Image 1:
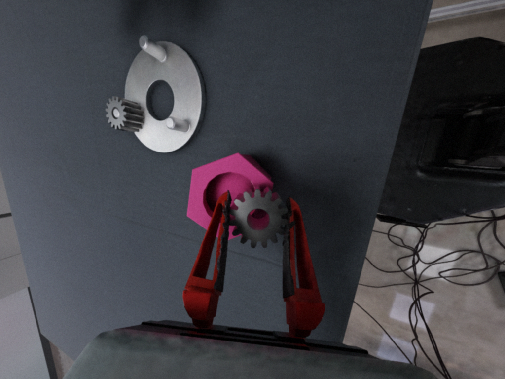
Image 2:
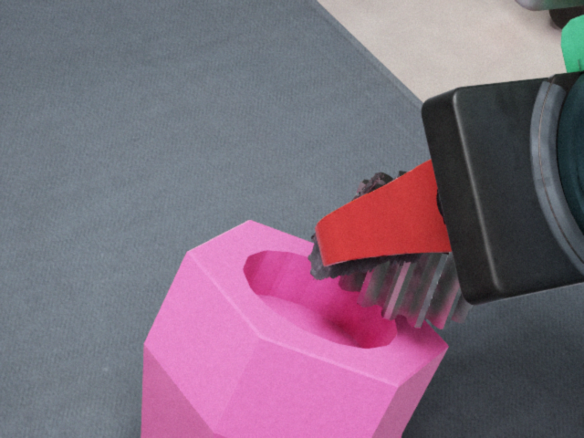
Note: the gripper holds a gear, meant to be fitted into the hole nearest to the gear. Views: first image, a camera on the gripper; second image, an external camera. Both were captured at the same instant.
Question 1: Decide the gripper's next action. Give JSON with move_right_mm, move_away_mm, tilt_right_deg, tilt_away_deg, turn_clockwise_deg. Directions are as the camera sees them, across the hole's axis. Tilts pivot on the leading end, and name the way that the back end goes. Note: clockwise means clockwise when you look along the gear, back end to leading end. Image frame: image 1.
{"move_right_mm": -20.0, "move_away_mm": -13.3, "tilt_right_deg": 8, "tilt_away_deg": 4, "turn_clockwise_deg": 0}
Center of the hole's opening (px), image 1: (230, 199)
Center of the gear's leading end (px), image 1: (258, 210)
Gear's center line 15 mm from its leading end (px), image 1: (258, 215)
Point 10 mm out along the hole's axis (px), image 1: (230, 202)
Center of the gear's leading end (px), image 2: (402, 286)
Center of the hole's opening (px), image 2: (320, 298)
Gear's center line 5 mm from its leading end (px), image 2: (408, 271)
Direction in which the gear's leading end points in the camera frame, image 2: [-0.28, 0.83, 0.48]
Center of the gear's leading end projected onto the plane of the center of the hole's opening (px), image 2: (390, 309)
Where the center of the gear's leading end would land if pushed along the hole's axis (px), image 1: (256, 207)
